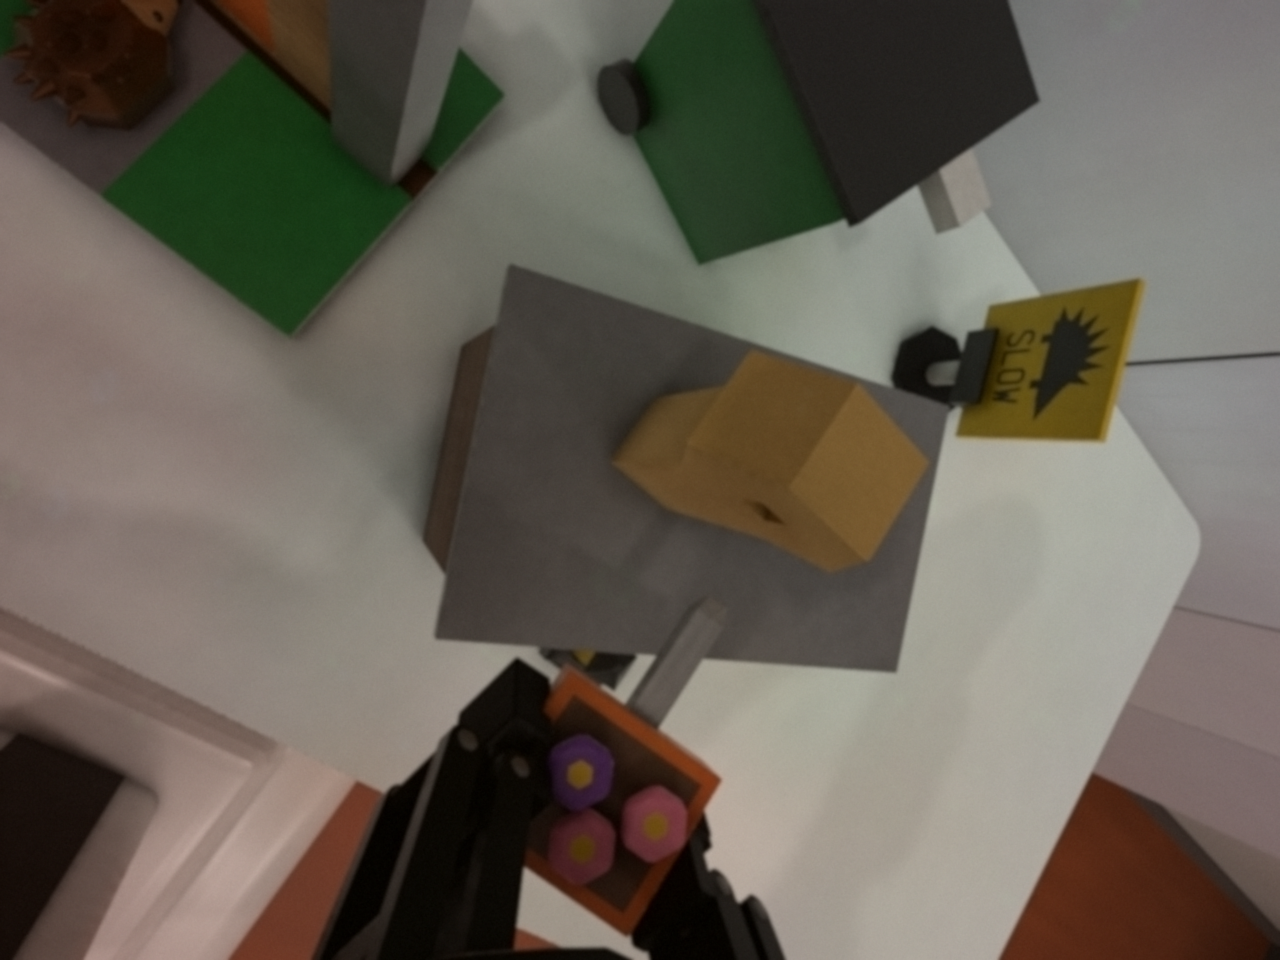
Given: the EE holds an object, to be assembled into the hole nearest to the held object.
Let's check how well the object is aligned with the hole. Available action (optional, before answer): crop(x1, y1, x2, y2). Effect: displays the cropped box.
crop(560, 420, 880, 740)
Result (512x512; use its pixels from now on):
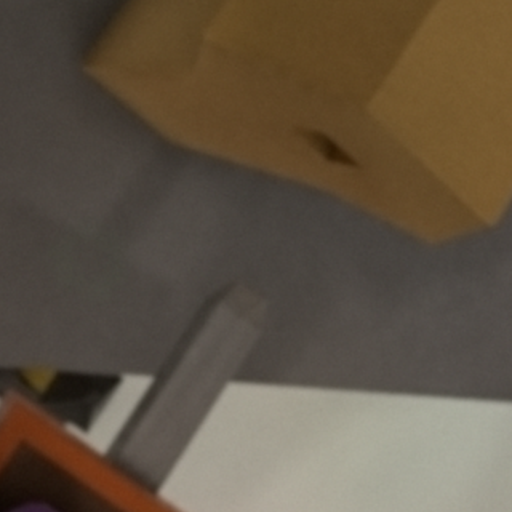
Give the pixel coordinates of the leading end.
[249, 290]
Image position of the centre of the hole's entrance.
[325, 147]
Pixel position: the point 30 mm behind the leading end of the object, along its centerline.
[119, 490]
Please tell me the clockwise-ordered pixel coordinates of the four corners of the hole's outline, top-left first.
[288, 125], [324, 132], [364, 169], [327, 160]
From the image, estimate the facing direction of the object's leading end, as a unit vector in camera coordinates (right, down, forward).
[0.57, -0.79, 0.22]
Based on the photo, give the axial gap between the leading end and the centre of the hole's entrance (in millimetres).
22.0 mm
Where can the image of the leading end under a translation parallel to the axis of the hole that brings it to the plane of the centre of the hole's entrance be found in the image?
[338, 154]
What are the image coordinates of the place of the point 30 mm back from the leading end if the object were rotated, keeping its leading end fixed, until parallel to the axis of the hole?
[118, 488]
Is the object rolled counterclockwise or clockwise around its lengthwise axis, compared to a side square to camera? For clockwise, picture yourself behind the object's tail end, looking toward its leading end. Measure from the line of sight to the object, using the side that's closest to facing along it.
Clockwise
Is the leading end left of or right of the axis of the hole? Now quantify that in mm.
Right, 1.9 mm
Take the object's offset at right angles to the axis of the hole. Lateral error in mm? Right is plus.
1.9 mm
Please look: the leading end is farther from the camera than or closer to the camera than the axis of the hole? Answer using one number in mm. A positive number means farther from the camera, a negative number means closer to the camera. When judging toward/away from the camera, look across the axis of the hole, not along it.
-0.1
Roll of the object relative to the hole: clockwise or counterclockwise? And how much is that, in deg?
Counterclockwise, 20°
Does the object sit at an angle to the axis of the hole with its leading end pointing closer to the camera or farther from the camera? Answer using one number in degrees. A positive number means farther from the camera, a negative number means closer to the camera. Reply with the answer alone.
2
